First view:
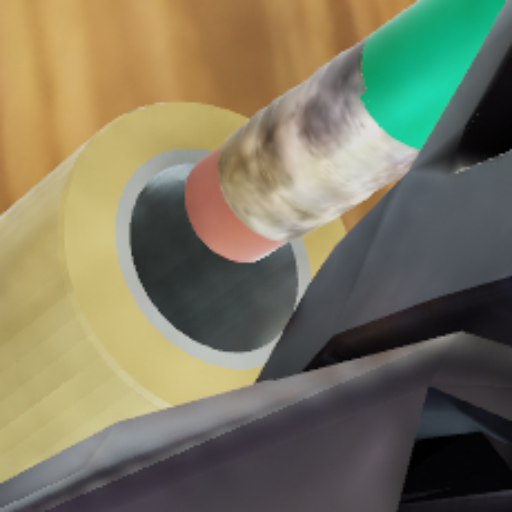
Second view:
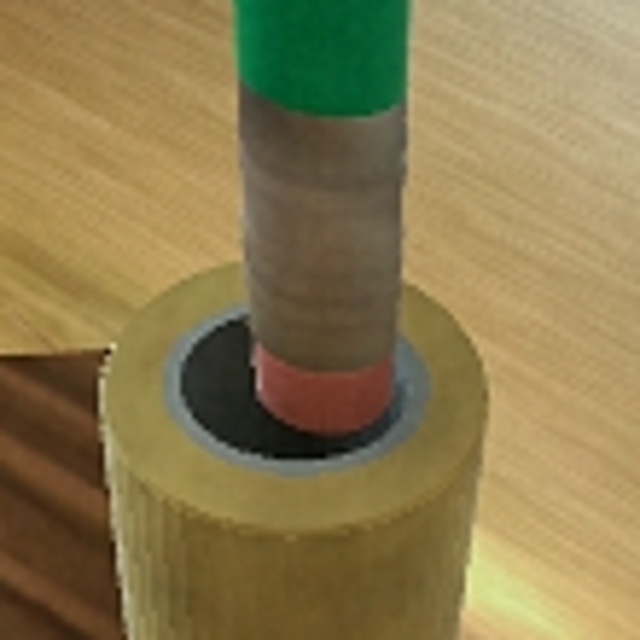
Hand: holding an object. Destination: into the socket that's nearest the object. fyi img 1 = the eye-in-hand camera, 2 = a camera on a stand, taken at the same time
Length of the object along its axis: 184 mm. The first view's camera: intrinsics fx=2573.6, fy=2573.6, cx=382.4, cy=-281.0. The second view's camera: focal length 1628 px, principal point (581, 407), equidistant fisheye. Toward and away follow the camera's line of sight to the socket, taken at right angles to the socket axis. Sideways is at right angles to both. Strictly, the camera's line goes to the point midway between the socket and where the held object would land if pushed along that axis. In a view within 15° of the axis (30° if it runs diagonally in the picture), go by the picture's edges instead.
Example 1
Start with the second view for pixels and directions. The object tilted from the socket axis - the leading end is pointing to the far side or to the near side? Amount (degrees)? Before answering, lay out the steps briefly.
If it were straight, the object would be seen about 45° from end-on
It's seen about 45° from end-on
Its tail end leans 45 - 45 = 0°
Answer: 0°
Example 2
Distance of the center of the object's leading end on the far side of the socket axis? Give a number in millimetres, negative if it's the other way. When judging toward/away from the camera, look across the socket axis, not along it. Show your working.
The second view: leading end at (324, 398), socket at (295, 380)
The first view: leading end at (226, 212), socket at (214, 257)
Let g be the gap along the axis, d the offset away from the second view's camera, and s the offset to the right in the second view
s ≈ 2.0 mm
In the second view it looks -1.1 mm out along the axis: 0.71 g + 0.71 d - 0.01 s = -1.1
In the first view it looks 2.7 mm out along the axis: 0.6 g - 0.8 d - 0.08 s = 2.7
Solving: g = 1.2 mm, d = -2.7 mm
Answer: -2.7
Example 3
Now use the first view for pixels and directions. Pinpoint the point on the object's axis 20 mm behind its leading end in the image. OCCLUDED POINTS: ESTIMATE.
(365, 115)
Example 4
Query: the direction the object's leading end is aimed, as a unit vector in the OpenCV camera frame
[-0.55, 0.48, 0.68]
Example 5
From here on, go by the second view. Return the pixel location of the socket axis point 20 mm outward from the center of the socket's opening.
(301, 139)
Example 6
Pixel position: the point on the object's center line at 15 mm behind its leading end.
(325, 218)
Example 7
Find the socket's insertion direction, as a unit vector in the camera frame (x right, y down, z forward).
[-0.14, 0.70, 0.70]
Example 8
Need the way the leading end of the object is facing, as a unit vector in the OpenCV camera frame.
[-0.11, 0.70, 0.70]
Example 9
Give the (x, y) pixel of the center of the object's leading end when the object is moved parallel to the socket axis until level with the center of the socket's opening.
(323, 410)
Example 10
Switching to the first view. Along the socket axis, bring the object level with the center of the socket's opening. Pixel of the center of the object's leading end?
(219, 218)
